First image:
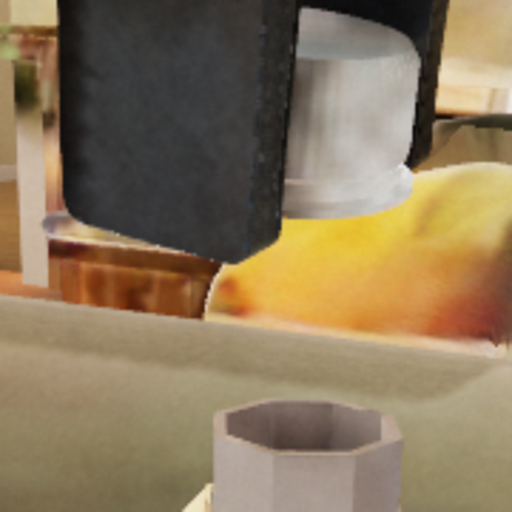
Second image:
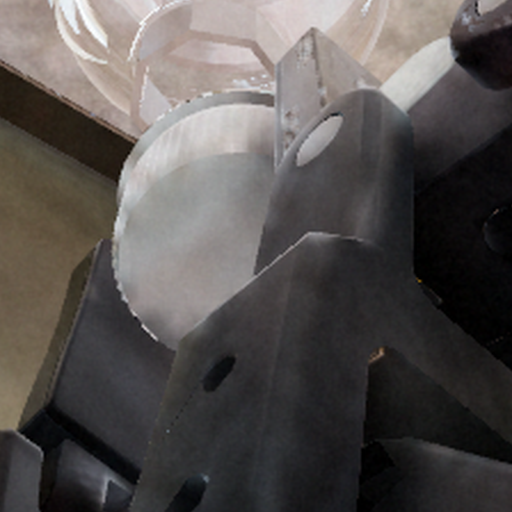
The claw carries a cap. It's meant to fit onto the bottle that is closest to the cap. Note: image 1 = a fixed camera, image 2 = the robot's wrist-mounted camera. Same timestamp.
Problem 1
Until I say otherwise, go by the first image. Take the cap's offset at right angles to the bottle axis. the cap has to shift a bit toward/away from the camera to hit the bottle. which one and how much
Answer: away, 4.6 mm
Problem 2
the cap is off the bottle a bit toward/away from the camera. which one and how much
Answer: toward, 4.6 mm
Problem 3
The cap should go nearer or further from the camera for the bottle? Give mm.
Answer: Further, 4.6 mm.
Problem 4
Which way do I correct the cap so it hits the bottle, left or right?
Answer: right
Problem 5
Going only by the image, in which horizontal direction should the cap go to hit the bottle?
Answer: Rightward
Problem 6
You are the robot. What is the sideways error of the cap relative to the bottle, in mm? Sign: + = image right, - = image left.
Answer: -4.5 mm
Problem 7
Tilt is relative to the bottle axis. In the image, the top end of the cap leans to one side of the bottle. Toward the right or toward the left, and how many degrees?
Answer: Toward the right, 3°
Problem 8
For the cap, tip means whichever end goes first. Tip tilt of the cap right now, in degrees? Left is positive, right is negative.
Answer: +3°
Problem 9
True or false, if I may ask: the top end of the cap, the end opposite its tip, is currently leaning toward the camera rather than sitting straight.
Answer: True
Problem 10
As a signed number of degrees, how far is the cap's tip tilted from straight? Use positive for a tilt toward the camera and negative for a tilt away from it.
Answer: -11°
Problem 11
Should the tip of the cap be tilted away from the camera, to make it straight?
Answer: No
